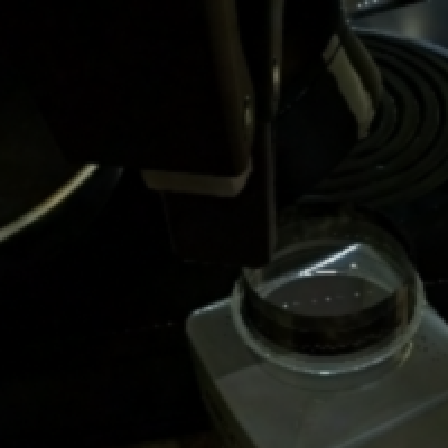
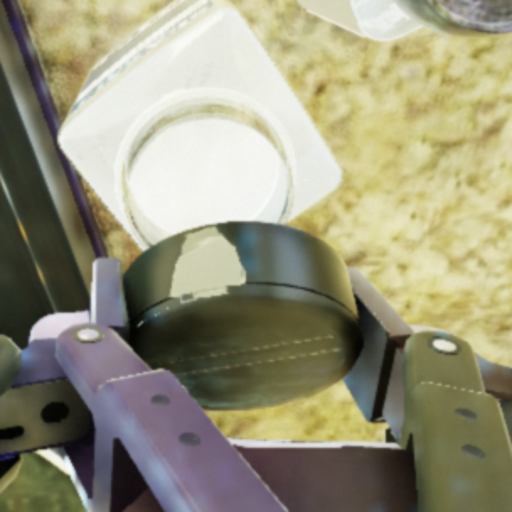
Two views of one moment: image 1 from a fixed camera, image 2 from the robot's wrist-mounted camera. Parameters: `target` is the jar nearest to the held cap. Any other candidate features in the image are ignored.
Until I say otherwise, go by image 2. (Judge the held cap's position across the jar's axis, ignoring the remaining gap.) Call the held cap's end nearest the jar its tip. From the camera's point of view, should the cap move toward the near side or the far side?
Toward the near side.
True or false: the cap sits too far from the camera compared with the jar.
True
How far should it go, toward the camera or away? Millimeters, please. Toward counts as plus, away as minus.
+11.4 mm
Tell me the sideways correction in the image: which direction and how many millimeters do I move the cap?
Left, 1.0 mm
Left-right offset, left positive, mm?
-1.0 mm
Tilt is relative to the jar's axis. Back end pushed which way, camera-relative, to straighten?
Toward the camera.
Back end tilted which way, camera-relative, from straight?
Away from the camera.
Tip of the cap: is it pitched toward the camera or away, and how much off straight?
Toward, 27°
